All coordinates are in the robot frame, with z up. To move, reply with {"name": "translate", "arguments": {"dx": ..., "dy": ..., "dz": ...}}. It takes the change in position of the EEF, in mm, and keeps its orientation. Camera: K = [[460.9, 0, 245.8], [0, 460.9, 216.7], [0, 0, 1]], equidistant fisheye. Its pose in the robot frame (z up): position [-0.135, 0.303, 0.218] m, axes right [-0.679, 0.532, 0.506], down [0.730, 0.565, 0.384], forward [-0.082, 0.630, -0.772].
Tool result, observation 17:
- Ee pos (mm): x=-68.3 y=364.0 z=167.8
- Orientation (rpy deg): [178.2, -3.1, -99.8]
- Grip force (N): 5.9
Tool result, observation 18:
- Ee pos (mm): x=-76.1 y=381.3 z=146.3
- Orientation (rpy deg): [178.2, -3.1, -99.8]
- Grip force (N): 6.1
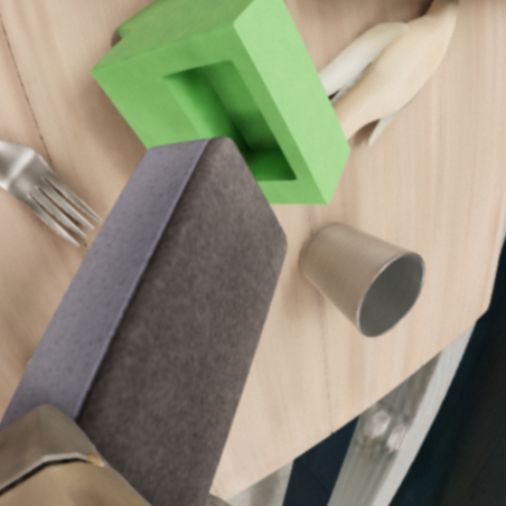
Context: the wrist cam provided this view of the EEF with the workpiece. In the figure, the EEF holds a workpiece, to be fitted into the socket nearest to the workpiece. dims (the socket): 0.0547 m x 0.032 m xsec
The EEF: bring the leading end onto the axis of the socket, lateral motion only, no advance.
{"name": "translate", "arguments": {"dx": 4.0, "dy": -5.6, "dz": -8.4}}

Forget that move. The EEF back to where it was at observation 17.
{"name": "translate", "arguments": {"dx": 7.8, "dy": -17.3, "dz": 21.5}}

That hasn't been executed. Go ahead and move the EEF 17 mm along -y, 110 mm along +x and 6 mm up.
{"name": "translate", "arguments": {"dx": 110.0, "dy": -17.0, "dz": 6.0}}
